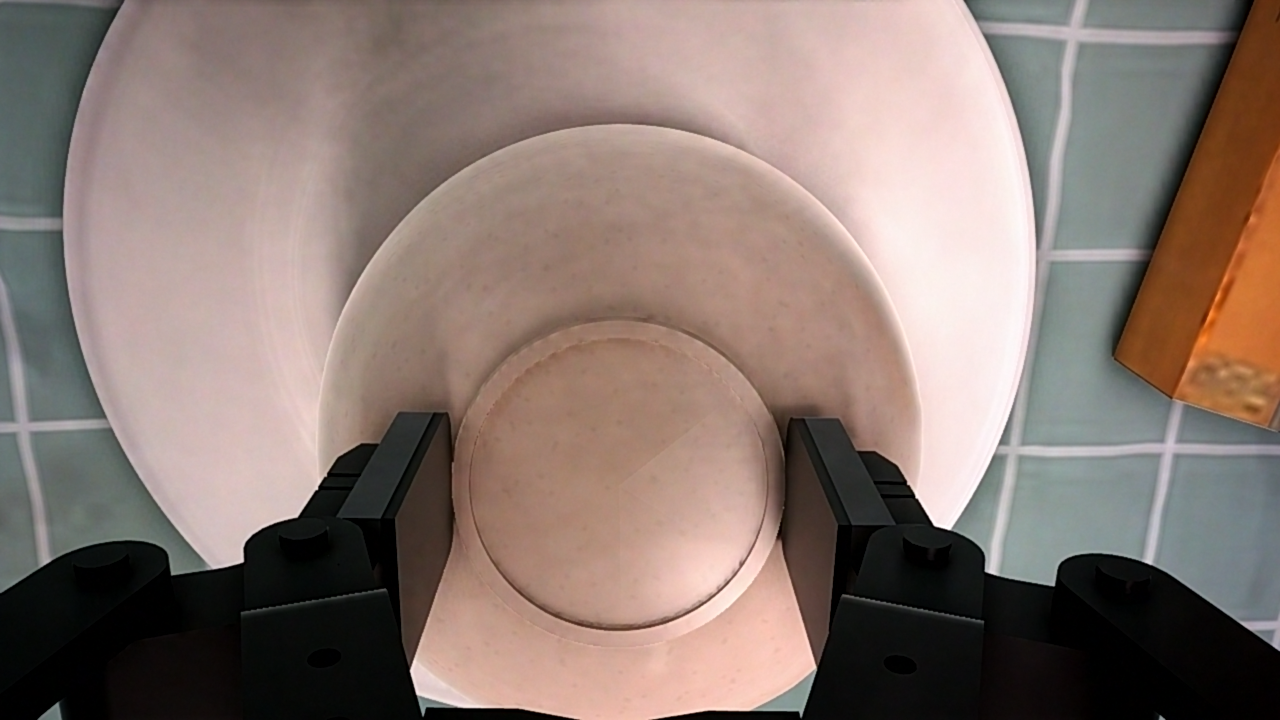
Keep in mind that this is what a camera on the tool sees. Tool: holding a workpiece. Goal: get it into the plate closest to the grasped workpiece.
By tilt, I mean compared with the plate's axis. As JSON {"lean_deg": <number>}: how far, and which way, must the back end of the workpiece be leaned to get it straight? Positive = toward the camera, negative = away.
{"lean_deg": -12}
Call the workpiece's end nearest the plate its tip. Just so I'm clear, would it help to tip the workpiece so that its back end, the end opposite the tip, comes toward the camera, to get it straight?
No
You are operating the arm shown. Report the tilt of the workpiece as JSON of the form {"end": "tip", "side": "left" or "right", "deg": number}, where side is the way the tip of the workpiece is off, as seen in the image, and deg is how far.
{"end": "tip", "side": "right", "deg": 2}
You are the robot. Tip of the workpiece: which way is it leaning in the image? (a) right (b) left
a
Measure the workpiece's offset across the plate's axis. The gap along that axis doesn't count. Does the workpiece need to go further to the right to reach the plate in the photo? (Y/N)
N
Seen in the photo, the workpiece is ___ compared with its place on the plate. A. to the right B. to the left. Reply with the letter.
A
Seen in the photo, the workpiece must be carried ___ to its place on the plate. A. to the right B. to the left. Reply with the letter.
B
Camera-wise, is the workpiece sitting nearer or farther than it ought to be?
farther
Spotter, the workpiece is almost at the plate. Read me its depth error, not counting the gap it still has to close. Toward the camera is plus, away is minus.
-16.7 mm
